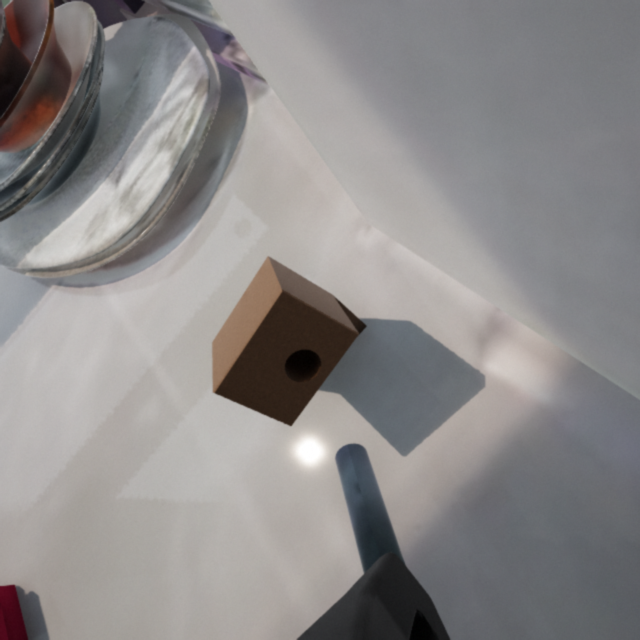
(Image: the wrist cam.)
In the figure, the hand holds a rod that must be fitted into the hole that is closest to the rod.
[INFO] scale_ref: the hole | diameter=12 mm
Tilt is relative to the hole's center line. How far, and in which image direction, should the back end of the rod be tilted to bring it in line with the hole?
5° to the right
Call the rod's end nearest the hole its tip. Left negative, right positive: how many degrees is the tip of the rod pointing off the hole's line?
5°
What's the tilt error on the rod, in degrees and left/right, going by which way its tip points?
5° right
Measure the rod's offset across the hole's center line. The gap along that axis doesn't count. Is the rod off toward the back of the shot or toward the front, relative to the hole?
Toward the back
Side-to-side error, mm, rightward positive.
3.7 mm
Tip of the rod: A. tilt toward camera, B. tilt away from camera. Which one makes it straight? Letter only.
B
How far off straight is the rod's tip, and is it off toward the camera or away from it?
5°, toward the camera
